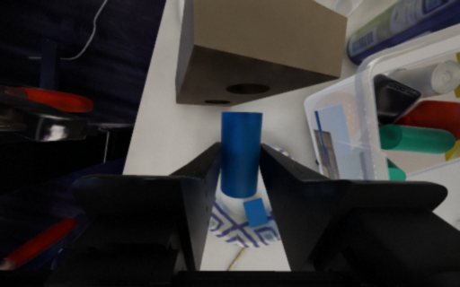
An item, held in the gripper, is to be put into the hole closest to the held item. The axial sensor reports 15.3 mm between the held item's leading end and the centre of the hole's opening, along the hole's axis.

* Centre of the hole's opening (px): (247, 89)
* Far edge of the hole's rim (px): (247, 94)
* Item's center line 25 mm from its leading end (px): (240, 146)
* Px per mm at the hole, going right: 1.5
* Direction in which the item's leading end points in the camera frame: [0.03, -0.98, -0.21]
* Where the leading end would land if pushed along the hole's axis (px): (242, 89)
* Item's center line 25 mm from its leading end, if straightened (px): (241, 146)
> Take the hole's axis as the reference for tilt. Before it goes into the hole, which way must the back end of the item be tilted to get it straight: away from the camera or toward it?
The back end must be tilted 4° toward the camera.
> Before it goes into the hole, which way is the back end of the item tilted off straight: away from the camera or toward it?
The back end is tilted 4° away from the camera.
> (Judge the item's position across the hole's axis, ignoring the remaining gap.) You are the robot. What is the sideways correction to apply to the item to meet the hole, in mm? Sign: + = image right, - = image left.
+3 mm
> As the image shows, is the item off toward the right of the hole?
No
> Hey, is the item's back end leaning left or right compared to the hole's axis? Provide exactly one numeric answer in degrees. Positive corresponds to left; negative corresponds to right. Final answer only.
1
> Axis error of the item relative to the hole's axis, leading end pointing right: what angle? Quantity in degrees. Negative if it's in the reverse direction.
1
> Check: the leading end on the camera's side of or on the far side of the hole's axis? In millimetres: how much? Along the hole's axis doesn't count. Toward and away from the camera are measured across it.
Hard to tell from this view: somewhere between 7 mm to the camera's side and 6 mm to the far side. I'd look again from closer, or from another side.
